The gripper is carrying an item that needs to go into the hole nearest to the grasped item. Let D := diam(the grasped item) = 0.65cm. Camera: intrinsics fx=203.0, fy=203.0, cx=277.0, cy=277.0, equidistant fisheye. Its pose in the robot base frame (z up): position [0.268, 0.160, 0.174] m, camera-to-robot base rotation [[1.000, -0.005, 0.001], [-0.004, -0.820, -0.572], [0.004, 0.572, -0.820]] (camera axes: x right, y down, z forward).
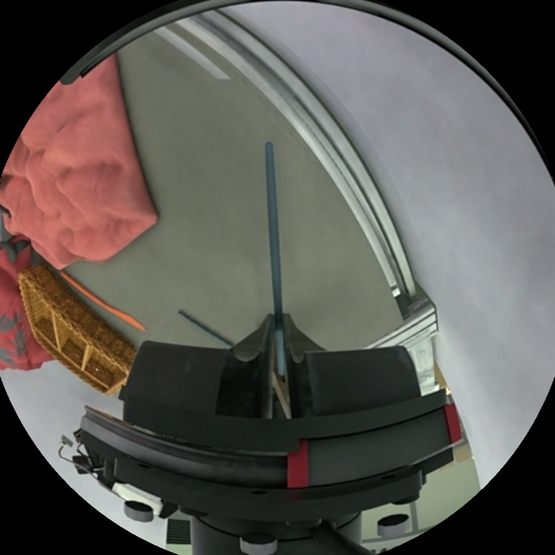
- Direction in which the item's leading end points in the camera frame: [0.04, 0.82, 0.58]
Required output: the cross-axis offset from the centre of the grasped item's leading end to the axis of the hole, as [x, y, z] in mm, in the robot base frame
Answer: [2.3, 0.1, 6.1]
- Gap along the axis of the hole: 2.9 mm
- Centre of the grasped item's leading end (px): x=282, y=372
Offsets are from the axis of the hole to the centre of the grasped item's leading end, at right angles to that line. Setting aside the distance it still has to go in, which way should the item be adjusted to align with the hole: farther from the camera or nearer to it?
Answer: Nearer
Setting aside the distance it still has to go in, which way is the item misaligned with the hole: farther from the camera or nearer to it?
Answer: Farther
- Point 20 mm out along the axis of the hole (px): x=284, y=370
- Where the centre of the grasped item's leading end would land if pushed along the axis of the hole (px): x=282, y=374
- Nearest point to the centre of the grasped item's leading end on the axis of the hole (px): x=284, y=378
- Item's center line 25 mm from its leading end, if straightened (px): x=281, y=360
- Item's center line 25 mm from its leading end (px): x=281, y=360
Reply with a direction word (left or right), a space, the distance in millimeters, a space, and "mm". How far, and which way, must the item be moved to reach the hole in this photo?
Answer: right 2.2 mm
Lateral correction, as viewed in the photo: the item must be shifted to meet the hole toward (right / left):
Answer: Right
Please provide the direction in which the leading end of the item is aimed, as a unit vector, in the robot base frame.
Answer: [0.04, -1.00, -0.01]
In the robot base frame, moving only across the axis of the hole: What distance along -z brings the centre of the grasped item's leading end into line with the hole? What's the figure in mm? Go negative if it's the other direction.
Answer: -6.1
